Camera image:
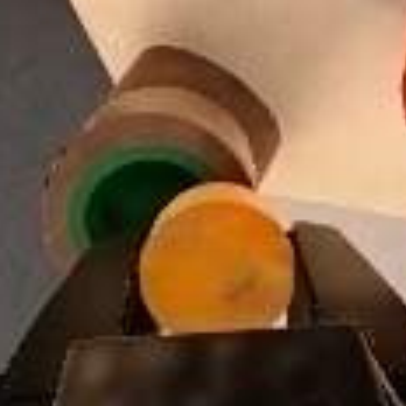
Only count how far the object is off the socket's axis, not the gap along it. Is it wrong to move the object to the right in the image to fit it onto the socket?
Yes

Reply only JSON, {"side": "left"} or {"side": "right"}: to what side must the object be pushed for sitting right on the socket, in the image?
{"side": "left"}

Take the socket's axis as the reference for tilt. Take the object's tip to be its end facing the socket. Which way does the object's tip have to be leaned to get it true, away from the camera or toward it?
Toward

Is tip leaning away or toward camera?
away
